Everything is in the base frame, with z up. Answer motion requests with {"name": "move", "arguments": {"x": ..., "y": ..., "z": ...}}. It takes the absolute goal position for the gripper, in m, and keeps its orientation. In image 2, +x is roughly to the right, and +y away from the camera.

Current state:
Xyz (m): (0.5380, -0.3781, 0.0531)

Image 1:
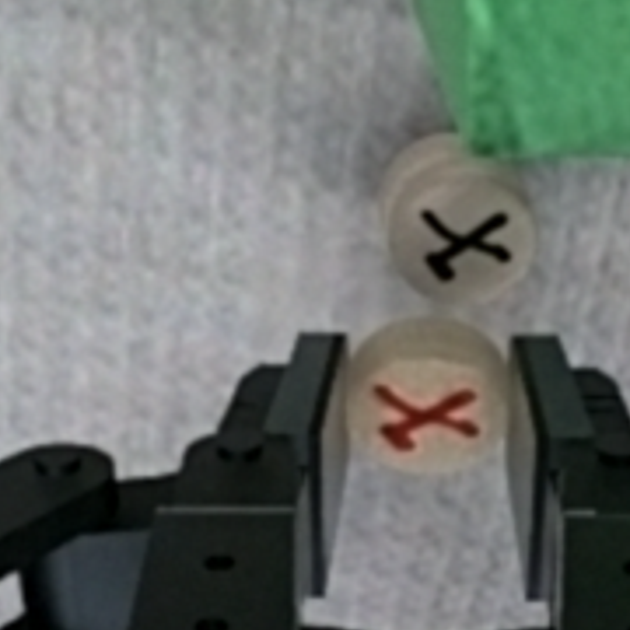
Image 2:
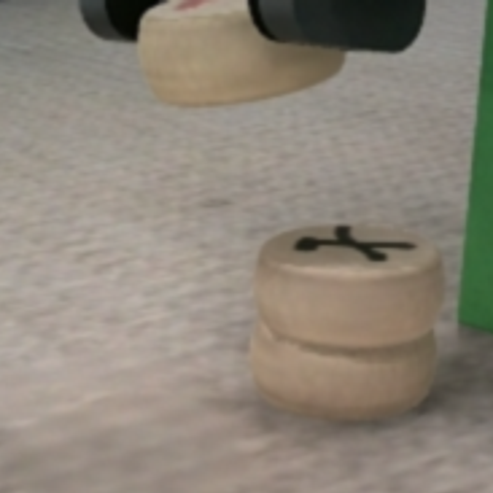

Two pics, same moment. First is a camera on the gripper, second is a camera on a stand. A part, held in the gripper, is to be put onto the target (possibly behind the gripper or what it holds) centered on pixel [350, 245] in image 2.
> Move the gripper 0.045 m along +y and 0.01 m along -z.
{"name": "move", "arguments": {"x": 0.5380, "y": -0.3331, "z": 0.0431}}

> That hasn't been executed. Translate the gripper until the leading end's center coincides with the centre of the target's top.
{"name": "move", "arguments": {"x": 0.5509, "y": -0.3763, "z": 0.0323}}
